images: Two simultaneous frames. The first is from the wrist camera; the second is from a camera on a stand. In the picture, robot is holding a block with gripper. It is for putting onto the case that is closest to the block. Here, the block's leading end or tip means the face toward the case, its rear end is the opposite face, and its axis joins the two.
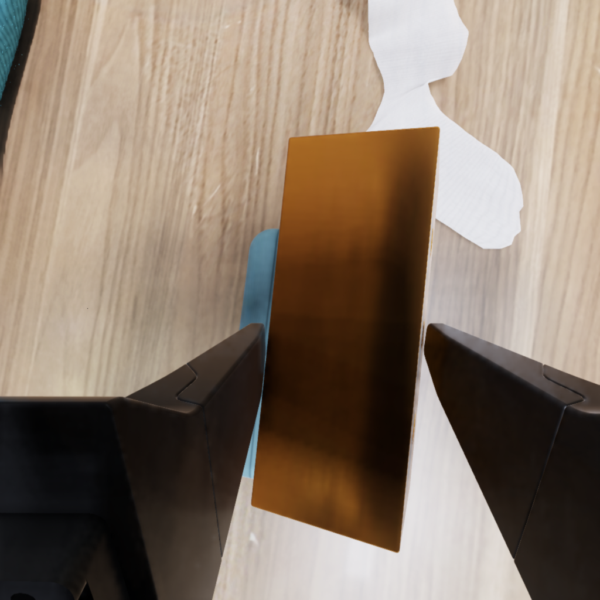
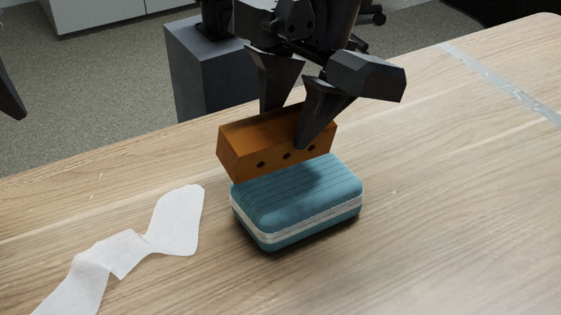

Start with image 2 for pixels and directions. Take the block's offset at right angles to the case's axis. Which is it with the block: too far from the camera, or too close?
Too far from the camera, 7 mm.
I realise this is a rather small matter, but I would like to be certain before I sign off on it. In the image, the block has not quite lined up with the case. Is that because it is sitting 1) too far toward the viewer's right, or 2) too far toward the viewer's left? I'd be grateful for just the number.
2
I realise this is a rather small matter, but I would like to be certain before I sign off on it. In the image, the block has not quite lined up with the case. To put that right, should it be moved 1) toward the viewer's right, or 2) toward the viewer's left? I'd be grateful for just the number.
1
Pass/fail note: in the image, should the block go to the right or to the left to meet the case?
To the right
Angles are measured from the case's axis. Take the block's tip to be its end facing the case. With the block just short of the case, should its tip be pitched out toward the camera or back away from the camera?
Out toward the camera
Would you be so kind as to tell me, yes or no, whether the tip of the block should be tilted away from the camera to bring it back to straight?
No
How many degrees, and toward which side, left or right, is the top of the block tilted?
10 degrees, right
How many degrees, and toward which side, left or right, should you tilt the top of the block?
10 degrees, left
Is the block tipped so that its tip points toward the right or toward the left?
Its tip points toward the left.
